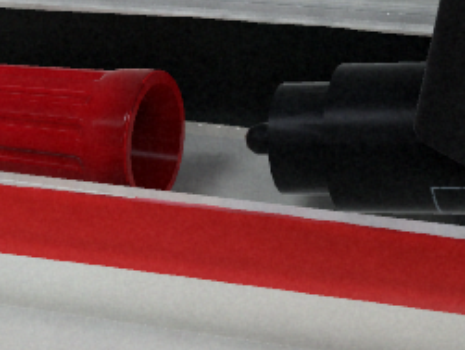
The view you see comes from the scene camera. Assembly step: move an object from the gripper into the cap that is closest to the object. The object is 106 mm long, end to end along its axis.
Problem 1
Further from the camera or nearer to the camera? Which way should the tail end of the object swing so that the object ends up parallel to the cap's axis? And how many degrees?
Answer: nearer, 3°
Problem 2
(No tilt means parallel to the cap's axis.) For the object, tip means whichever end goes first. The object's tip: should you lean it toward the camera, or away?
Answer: away
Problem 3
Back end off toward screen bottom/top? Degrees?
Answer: Toward screen top, 6°
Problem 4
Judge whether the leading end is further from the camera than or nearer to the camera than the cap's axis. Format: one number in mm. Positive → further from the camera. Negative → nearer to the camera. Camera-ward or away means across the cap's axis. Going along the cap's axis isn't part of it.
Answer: -1.9
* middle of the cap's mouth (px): (156, 141)
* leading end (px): (246, 139)
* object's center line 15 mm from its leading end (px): (363, 138)
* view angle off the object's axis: 71°
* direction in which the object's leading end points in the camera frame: [-0.93, -0.01, 0.36]
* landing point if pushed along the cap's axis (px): (151, 129)
